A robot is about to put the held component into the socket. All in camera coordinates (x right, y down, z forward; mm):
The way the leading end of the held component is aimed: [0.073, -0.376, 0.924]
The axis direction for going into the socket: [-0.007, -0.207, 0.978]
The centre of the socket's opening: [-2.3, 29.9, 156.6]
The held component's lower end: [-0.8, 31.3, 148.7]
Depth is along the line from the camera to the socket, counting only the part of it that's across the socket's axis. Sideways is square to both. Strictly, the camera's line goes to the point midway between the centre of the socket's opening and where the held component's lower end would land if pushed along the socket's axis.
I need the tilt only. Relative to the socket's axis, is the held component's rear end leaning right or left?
Left
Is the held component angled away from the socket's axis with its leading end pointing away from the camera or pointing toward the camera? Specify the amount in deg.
Toward, 10°
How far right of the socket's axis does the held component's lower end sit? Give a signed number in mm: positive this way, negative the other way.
+1
